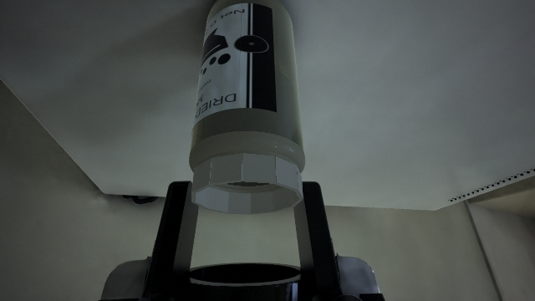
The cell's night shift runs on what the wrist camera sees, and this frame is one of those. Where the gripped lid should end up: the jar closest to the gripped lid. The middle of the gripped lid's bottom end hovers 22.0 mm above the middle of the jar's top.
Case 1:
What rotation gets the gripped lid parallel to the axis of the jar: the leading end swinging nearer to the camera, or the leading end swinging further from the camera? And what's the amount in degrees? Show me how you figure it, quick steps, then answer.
If it were straight, the gripped lid would be seen about 87° from end-on
It's seen about 99° from end-on
Its tail end leans 99 - 87 = 12° further from the camera, so its leading end points nearer to the camera
Answer: further, 12 degrees
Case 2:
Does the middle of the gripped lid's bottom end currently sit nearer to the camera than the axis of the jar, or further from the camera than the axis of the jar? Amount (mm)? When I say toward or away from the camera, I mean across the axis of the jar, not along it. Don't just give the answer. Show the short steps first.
Leading end at (245, 271), jar at (247, 200)
Gap along the axis ≈ 22.0 mm
Pushed straight on, it lands at (246, 207)
Its miss has a component of 6.9 px further from the camera
Scale that way ≈ 0.8 px/mm
Offset = 6.9 / 0.8 = 8.6 mm
Answer: further, 8.6 mm
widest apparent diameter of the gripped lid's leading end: 136 px
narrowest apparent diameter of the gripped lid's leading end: 24 px
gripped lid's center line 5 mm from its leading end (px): (244, 287)
